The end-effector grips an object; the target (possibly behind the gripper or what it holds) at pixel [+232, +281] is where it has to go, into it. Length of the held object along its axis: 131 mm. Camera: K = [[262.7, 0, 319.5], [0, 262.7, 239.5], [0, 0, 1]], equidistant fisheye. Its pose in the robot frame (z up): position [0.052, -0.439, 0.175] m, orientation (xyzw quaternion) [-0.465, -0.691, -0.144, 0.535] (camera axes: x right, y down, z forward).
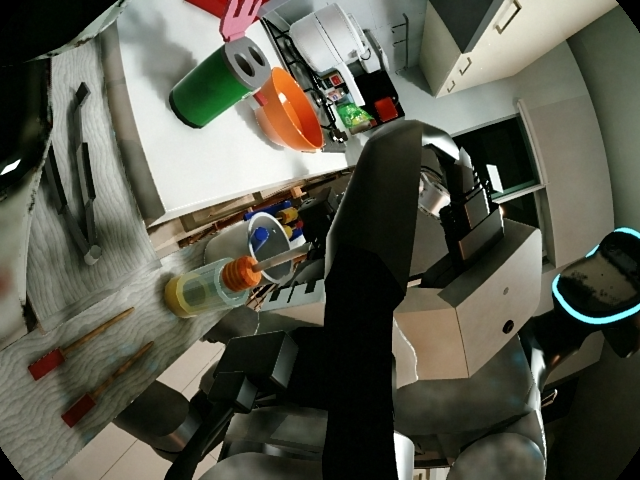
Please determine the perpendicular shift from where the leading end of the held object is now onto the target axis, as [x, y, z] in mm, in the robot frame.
[-6.1, 13.5, 0.0]
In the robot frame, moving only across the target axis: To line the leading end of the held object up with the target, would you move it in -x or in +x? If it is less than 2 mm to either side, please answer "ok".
-x
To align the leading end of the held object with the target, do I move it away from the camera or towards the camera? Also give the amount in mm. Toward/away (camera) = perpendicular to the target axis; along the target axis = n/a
14.4 mm away
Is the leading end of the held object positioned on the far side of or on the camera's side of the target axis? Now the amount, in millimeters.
14.4 mm to the camera's side
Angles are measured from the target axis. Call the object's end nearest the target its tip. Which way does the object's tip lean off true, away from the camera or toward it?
Toward
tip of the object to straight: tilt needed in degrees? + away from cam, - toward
+6.6°
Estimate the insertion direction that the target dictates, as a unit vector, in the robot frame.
[0.00, 0.00, -1.00]
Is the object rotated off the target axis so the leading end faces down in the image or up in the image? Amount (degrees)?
3.1° down
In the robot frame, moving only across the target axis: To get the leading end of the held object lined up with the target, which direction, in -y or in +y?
+y
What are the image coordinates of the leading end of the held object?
(230, 278)
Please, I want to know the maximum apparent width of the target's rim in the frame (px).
37
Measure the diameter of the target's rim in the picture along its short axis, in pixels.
25
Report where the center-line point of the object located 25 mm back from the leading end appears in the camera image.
(252, 269)
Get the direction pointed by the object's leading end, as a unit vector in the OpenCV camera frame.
[-0.89, 0.36, 0.28]
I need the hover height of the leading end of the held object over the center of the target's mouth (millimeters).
11.9
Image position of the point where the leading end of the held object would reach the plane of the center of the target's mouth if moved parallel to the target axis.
(221, 281)
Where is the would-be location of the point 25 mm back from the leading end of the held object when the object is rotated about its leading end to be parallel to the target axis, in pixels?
(251, 271)
